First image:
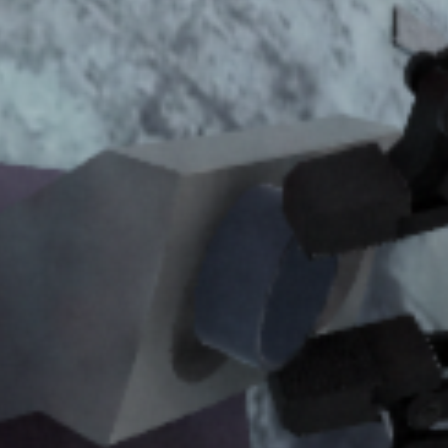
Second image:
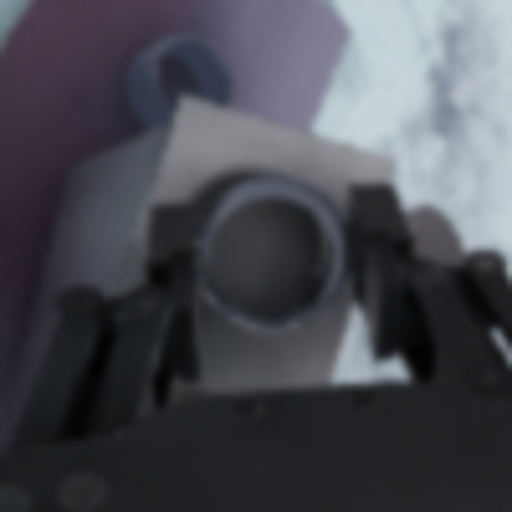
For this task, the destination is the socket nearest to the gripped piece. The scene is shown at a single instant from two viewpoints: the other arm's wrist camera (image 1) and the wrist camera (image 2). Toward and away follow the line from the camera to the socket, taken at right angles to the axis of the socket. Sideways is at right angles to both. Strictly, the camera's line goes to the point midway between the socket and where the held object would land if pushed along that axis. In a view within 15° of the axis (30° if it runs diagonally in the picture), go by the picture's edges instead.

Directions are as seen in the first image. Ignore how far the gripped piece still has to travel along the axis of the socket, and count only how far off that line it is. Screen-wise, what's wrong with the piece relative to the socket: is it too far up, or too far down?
It's too far up on the screen.
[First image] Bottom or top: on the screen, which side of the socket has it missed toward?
top
